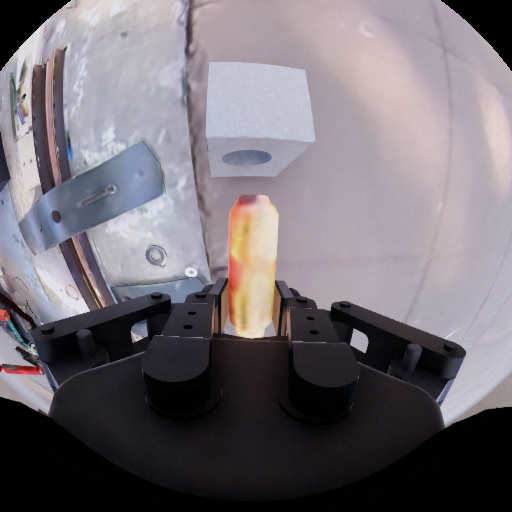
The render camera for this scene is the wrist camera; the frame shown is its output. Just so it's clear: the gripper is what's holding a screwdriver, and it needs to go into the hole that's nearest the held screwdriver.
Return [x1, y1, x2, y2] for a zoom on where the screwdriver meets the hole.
[110, 120, 410, 420]
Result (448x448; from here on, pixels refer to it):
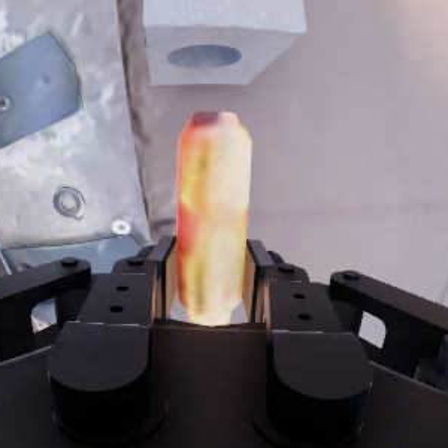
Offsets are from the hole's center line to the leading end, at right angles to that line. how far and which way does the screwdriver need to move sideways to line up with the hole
3.7 mm left
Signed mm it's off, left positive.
-3.7 mm
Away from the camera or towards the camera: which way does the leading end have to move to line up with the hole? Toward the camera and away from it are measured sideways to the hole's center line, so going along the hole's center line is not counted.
Away
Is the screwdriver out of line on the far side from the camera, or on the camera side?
On the camera side, 5.8 mm.
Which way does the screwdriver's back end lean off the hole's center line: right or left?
Left
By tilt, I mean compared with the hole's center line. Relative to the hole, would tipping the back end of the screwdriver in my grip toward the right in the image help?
Yes
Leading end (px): [215, 114]
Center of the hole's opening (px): [204, 57]
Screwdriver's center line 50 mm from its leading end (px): [210, 245]
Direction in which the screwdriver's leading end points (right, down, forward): [0.04, -0.99, -0.12]
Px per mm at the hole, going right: 2.5
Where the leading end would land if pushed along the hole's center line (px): [213, 53]
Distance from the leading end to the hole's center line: 6.9 mm
